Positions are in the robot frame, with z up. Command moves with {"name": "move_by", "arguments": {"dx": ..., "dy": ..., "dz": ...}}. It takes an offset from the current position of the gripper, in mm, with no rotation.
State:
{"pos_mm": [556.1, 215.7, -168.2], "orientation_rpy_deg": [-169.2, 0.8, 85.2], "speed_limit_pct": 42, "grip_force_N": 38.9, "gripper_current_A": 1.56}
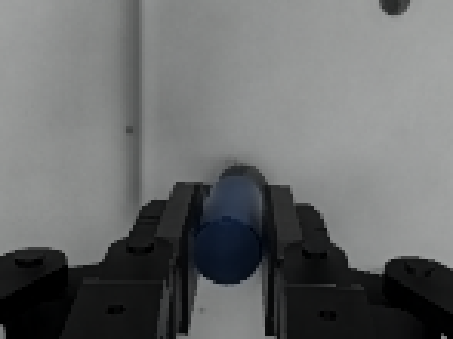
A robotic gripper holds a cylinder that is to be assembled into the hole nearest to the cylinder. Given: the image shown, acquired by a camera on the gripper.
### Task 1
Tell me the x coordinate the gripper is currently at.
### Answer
556.1

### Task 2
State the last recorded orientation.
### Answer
[-169.2, 0.8, 85.2]

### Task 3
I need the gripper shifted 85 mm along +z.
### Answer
{"name": "move_by", "arguments": {"dx": 0.0, "dy": 0.0, "dz": 85.0}}
